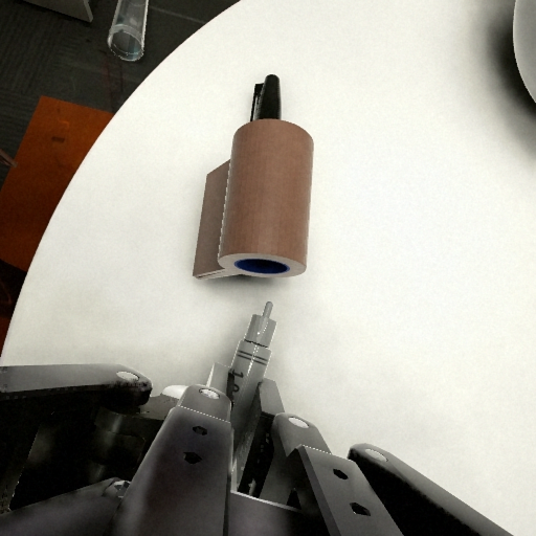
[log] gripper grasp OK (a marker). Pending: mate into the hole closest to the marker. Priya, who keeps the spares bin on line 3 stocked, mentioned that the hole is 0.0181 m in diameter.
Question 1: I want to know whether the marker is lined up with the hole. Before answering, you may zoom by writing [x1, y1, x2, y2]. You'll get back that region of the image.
[160, 210, 380, 430]
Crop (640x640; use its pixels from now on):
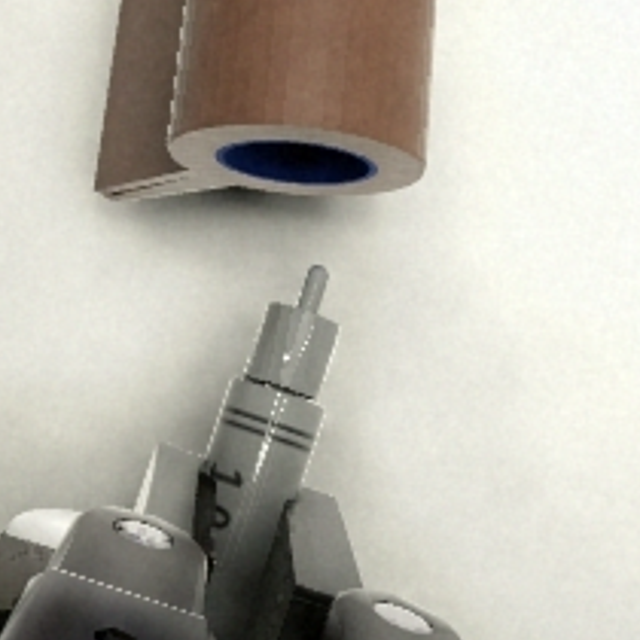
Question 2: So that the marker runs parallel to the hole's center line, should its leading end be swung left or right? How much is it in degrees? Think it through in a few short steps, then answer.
Leading end at (321, 265)
30 mm back along its center line: (242, 501)
If it were straight, that would be at (300, 514)
The difference has a component of 58.2 px left
At about 8.4 px/mm, that's 58.2 / 8.4 = 6.9 mm
Its tail end leans asin(6.9 / 30) = 13° that way, so its leading end points right
Answer: 13° left
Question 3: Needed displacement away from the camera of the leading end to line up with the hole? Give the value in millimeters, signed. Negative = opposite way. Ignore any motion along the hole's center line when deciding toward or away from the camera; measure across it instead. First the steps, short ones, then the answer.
Leading end at (321, 265), hole at (296, 164)
Gap along the axis ≈ 10.8 mm
Pushed straight in, it lands at (328, 183)
Its miss has a component of 15.8 px farther from the camera
Scale that way ≈ 2.02 px/mm
Offset = 15.8 / 2.02 = 7.8 mm
Answer: -7.8
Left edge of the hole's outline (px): (222, 157)
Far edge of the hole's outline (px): (295, 182)
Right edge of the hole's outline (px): (370, 170)
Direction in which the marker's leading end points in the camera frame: [0.31, -0.92, 0.25]
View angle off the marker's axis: 80°
